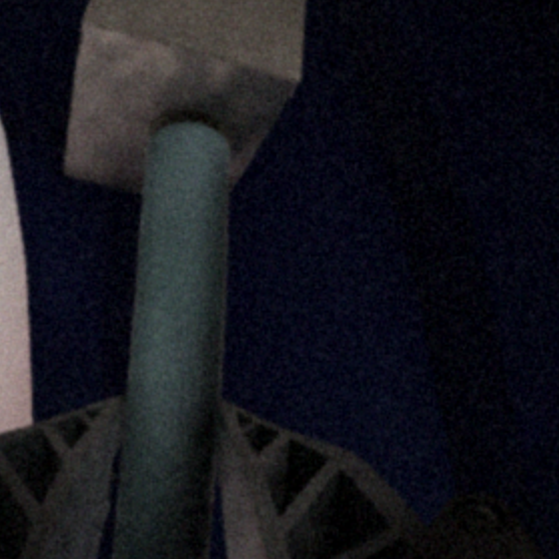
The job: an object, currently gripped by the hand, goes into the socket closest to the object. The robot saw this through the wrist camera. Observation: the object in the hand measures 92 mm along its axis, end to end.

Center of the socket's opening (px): x=190, y=135
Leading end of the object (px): x=189, y=134
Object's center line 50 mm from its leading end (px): x=174, y=366
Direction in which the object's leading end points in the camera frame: [0.07, -0.94, 0.34]
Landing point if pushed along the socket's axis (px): x=190, y=129

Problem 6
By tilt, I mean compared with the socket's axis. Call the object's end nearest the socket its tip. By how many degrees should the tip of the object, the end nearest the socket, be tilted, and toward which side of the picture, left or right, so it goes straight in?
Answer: 7° to the right

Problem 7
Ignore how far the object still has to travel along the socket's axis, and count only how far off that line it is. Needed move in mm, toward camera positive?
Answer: -2 mm

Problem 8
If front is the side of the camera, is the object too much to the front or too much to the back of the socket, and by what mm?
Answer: Too much to the front, 2 mm.

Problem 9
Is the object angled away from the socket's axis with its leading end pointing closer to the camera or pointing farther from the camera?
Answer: Closer
